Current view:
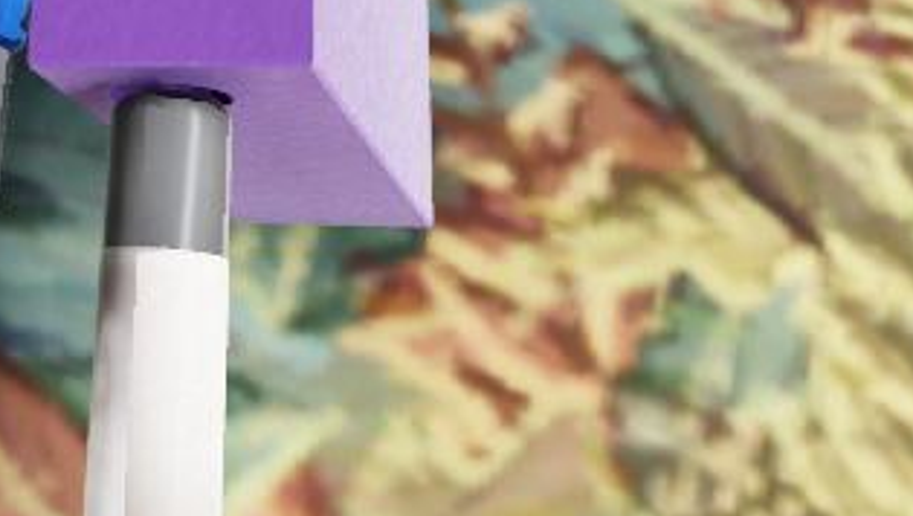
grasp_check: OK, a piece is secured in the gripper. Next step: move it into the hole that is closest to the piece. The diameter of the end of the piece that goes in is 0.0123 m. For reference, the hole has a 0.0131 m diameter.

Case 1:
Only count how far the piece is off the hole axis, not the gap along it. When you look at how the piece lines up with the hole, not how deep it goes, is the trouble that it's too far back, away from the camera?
No
